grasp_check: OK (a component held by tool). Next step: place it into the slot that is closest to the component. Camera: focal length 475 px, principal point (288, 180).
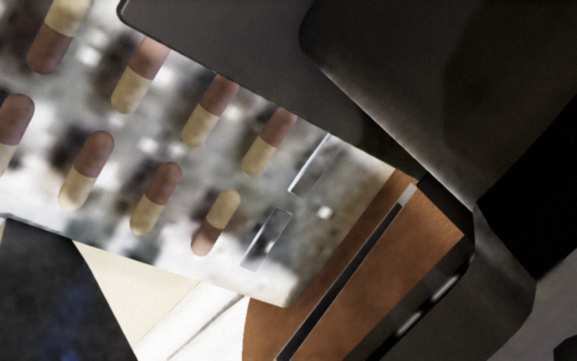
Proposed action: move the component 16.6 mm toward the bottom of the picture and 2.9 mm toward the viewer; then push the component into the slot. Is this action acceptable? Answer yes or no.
No. Swing the component's rear end 4° away from the viewer, pivoting on its leading end. Then make that move, and guide it straight in.
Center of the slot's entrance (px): (336, 290)
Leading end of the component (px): (348, 231)
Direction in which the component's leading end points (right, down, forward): [0.77, 0.38, 0.51]
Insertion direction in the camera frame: [0.79, 0.40, 0.45]
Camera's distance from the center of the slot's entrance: 13.8 cm
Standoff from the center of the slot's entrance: 2.2 mm
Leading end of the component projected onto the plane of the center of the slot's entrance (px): (353, 234)
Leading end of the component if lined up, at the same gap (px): (330, 288)
